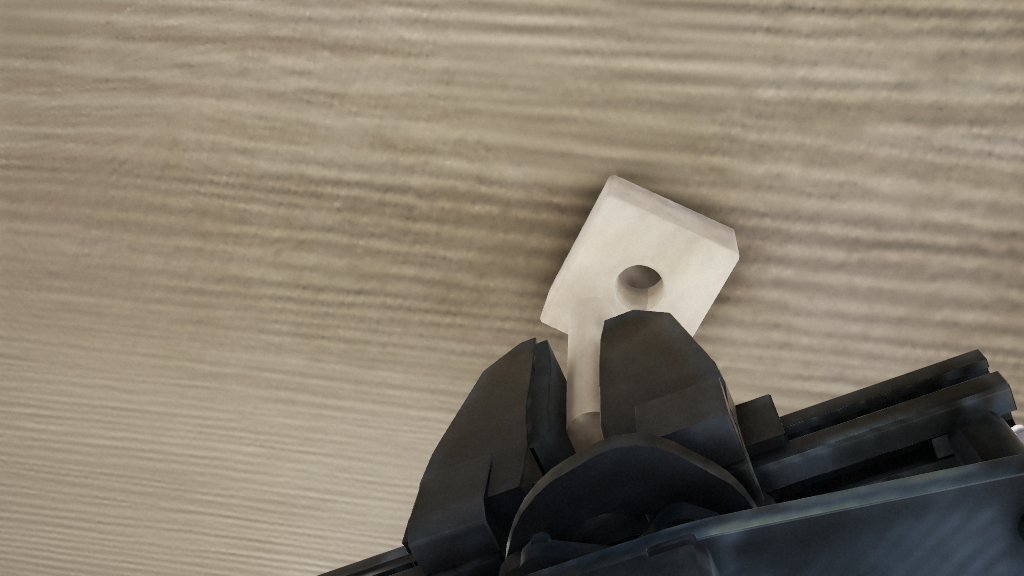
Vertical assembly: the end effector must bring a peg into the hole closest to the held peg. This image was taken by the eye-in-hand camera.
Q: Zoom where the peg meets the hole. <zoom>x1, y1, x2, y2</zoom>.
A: <zoom>510, 250, 710, 450</zoom>
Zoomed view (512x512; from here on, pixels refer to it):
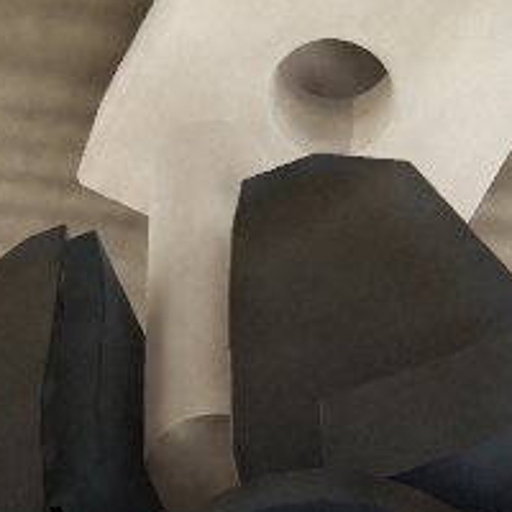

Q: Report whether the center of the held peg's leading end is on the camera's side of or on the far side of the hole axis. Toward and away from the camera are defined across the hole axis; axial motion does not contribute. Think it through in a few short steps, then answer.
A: Leading end at (210, 172), hole at (331, 101)
Gap along the axis ≈ 8.8 mm
Pushed straight in, it lands at (219, 130)
Its miss has a component of 45.3 px away from the camera
Scale that way ≈ 12.12 px/mm
Offset = 45.3 / 12.12 = 3.7 mm
=> far side

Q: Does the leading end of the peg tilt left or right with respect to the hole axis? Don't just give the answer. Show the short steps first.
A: Leading end at (210, 172)
30 mm back along its center line: (215, 353)
If it were straight, that would be at (175, 345)
The difference has a component of 40.8 px right
At about 15.82 px/mm, that's 40.8 / 15.82 = 2.6 mm
Its back end leans asin(2.6 / 30) = 5° that way, so its leading end points left
=> left

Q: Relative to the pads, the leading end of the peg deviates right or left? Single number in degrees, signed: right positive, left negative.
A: 0

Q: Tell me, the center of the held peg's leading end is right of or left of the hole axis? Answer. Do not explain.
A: left

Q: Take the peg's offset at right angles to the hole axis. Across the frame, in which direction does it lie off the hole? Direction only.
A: left
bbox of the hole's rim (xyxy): [268, 40, 395, 160]
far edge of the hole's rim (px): (321, 160)
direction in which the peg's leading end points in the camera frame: [0.07, -0.36, 0.93]
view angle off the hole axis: 20 degrees
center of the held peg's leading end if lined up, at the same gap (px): (327, 142)
